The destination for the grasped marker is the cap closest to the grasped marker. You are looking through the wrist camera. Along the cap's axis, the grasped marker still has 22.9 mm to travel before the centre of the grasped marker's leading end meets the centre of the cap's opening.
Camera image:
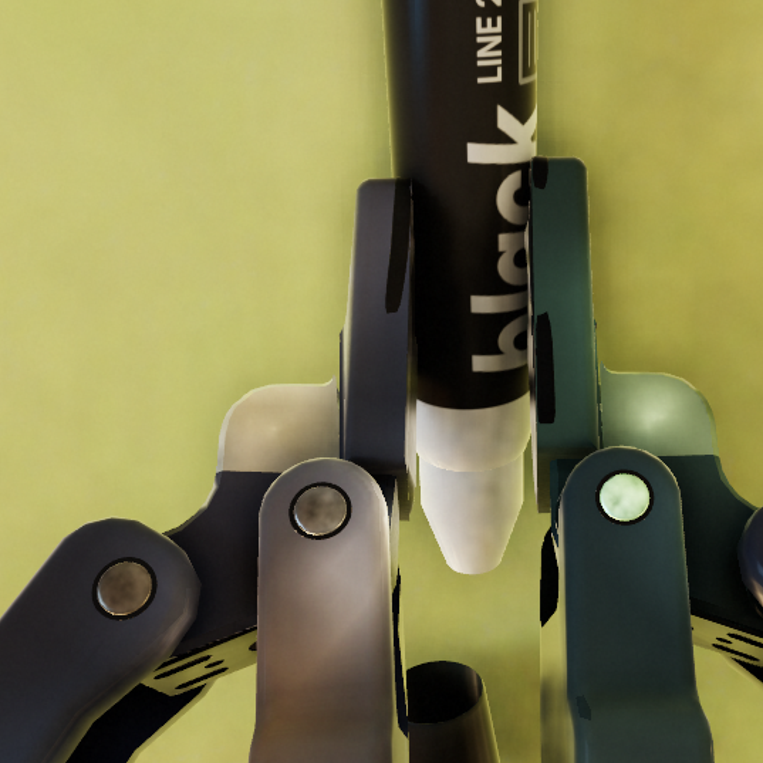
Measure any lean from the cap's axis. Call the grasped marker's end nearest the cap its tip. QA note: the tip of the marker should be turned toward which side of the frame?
Right
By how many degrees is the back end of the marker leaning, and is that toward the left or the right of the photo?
3°, toward the right.
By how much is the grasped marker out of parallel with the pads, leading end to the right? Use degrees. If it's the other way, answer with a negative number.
1
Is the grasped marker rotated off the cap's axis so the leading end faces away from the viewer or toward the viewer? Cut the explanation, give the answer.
away
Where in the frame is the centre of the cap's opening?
(434, 692)
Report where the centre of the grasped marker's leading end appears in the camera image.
(473, 557)
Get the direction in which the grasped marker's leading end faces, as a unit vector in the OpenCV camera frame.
[-0.01, 0.91, 0.41]
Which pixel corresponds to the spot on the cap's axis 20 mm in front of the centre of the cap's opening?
(421, 579)
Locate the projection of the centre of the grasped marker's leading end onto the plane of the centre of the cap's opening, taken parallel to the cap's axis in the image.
(486, 687)
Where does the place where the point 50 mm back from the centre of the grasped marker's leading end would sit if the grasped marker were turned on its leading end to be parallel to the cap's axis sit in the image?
(441, 220)
